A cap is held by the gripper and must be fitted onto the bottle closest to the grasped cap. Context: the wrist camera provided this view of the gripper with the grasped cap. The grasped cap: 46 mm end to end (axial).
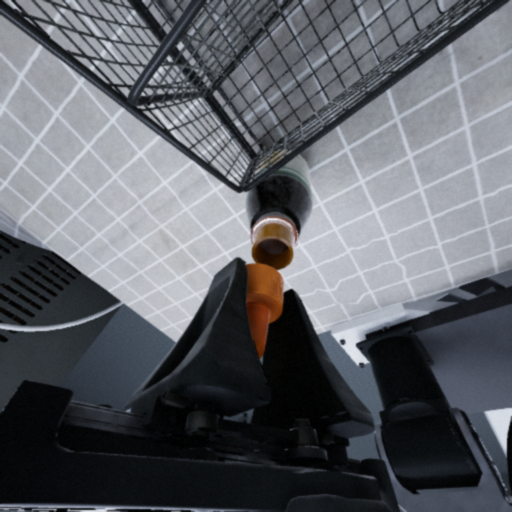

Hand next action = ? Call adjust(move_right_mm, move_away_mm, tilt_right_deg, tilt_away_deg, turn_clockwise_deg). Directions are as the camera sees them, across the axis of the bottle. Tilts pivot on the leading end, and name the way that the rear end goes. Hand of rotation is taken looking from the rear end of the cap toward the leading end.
adjust(6.3, -13.0, -4, -6, 0)
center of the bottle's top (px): (272, 254)
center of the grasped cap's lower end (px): (256, 282)
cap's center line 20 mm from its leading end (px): (254, 310)
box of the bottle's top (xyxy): [251, 235, 293, 270]
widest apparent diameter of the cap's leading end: 54 px
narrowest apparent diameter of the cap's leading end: 36 px
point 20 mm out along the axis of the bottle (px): (269, 275)
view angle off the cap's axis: 48°
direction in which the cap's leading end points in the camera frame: [0.06, -0.67, 0.74]
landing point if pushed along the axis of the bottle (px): (259, 268)
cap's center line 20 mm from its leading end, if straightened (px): (251, 307)
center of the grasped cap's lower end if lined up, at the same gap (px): (270, 267)
